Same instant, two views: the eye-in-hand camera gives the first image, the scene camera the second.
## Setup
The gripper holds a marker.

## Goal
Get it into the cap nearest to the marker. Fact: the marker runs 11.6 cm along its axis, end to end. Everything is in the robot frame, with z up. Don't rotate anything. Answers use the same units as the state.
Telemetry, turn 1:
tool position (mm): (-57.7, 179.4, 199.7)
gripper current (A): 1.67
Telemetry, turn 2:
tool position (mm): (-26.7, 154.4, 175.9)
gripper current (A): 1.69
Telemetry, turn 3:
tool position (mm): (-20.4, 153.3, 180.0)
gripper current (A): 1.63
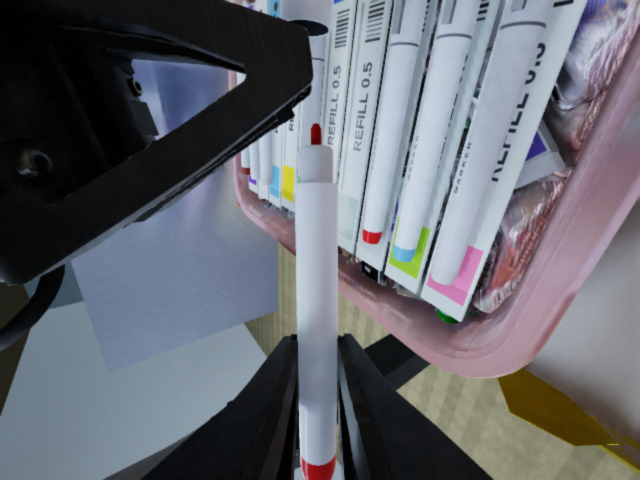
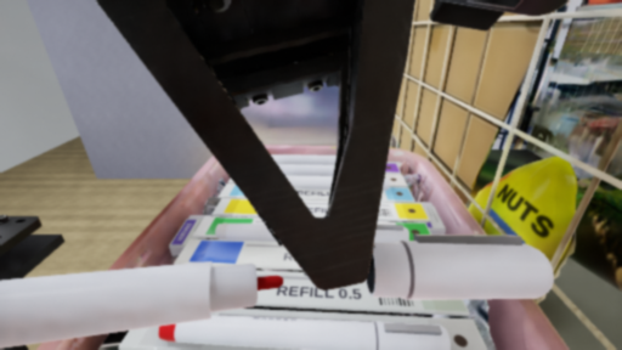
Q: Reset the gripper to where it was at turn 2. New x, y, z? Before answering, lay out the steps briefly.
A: Now at (-20.4, 153.3, 180.0)
Move by (-6.3, 1.1, -4.1)
x: -20.4 - 6.3 = -26.7
y: 153.3 + 1.1 = 154.4
z: 180.0 - 4.1 = 175.9
So: (-26.7, 154.4, 175.9)
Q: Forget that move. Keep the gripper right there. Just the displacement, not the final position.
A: (0.0, 0.0, 0.0)
